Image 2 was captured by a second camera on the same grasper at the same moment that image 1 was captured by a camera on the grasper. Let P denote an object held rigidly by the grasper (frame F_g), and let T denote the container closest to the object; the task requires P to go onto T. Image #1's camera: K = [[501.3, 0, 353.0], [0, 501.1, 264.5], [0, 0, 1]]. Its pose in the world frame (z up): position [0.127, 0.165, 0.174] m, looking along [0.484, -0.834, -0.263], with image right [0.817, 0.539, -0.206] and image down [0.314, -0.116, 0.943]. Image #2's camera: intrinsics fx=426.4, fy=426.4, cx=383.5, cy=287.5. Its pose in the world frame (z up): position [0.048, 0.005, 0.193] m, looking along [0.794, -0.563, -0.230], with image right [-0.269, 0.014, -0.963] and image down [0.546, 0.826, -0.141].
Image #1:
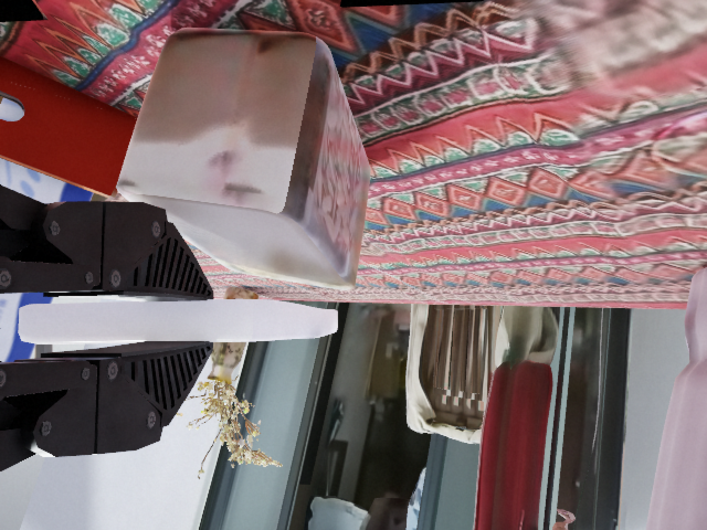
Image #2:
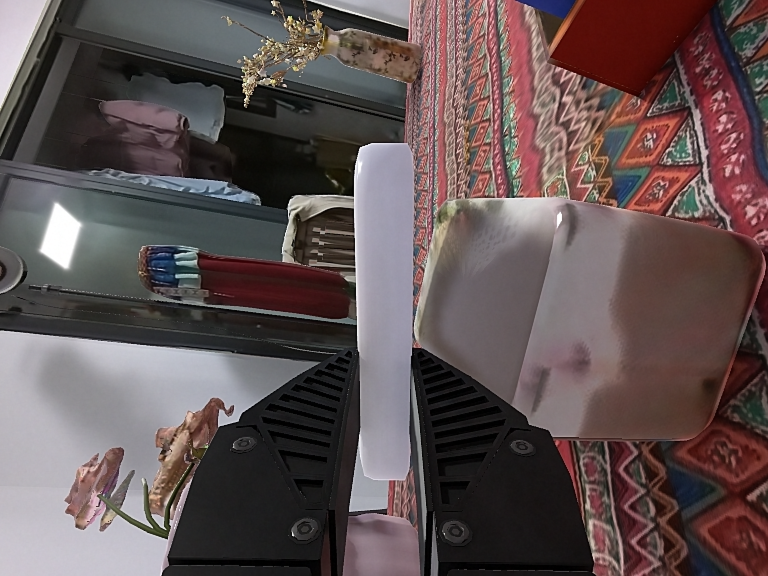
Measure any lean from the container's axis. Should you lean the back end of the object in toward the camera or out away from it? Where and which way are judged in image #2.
toward
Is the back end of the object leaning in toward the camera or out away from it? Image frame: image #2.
away
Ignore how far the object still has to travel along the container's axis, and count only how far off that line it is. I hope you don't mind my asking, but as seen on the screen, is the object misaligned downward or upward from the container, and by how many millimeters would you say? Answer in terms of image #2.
Upward, 11.5 mm
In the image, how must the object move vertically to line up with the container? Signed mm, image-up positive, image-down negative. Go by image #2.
-11.5 mm
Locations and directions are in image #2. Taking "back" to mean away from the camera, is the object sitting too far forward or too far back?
too far forward
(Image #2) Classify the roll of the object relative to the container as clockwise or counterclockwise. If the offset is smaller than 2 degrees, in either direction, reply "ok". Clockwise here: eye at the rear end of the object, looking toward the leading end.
clockwise
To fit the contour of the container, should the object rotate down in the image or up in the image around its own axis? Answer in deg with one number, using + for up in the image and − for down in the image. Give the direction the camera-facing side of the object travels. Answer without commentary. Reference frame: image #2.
4
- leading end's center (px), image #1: (204, 305)
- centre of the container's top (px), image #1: (254, 249)
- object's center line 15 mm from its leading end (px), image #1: (204, 331)
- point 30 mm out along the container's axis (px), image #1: (241, 295)
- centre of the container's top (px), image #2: (464, 290)
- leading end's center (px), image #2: (403, 259)
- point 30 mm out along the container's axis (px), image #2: (412, 283)
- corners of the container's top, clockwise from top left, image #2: (438, 199), (572, 198), (509, 451), (410, 336)
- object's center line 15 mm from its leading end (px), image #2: (373, 259)
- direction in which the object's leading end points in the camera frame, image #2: [1.00, -0.01, 0.00]
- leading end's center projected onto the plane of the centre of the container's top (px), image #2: (481, 271)
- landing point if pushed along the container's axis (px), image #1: (224, 237)
